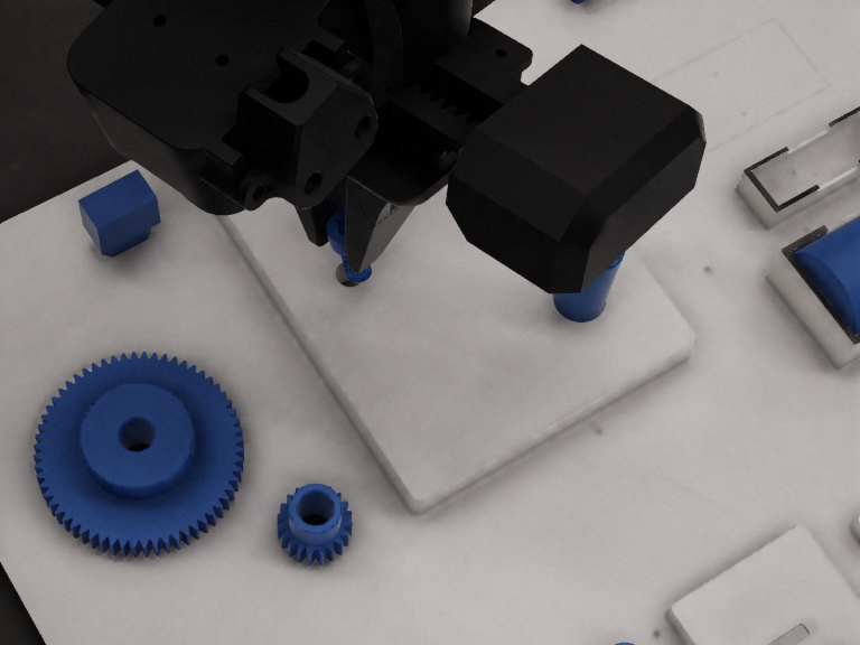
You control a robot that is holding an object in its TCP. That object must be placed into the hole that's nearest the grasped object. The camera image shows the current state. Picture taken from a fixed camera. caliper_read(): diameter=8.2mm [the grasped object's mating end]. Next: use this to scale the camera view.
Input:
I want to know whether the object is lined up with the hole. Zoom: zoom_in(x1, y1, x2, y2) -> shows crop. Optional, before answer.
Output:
zoom_in(300, 210, 420, 330)
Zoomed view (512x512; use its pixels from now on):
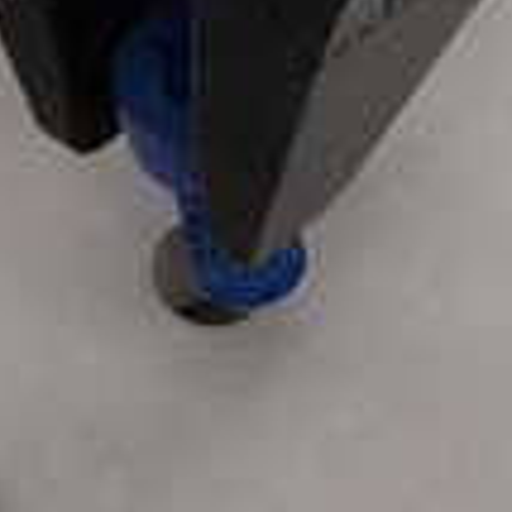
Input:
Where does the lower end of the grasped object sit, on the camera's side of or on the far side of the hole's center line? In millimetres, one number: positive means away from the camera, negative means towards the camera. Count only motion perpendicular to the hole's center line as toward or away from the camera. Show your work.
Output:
Leading end at (252,263), hole at (212,270)
Gap along the axis ≈ 1.9 mm
Pushed straight in, it lands at (251,275)
Its miss has a component of 2.4 px towards the camera
Scale that way ≈ 12.15 px/mm
Offset = 2.4 / 12.15 = 0.2 mm
So: -0.2
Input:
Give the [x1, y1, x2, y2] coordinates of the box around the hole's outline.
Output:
[151, 216, 272, 324]
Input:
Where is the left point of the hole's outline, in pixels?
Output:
(151,264)
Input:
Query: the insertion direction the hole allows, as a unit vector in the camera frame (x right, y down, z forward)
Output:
[-0.08, 0.42, 0.90]
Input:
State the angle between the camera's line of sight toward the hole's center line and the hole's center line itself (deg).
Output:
27
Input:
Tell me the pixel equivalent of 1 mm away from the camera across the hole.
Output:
12.1
